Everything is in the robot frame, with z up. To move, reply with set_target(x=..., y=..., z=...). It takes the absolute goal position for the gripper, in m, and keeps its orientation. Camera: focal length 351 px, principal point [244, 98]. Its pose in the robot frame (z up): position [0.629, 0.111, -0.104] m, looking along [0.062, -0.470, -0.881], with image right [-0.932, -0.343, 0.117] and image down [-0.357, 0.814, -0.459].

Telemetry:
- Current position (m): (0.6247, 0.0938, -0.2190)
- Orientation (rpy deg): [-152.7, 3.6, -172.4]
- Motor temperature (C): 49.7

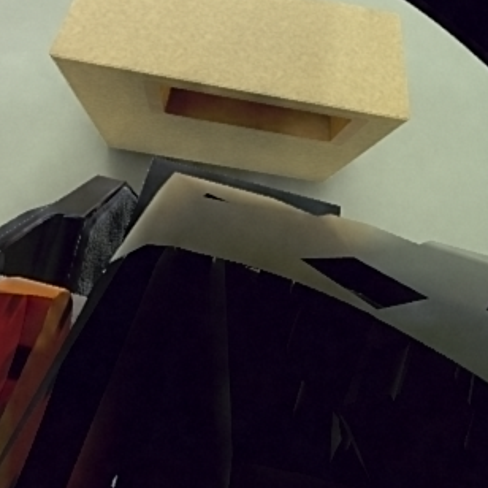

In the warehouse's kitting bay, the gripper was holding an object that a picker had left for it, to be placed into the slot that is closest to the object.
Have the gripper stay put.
set_target(x=0.6247, y=0.0938, z=-0.2190)

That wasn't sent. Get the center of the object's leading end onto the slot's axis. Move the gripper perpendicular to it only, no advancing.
set_target(x=0.6254, y=0.0940, z=-0.2097)
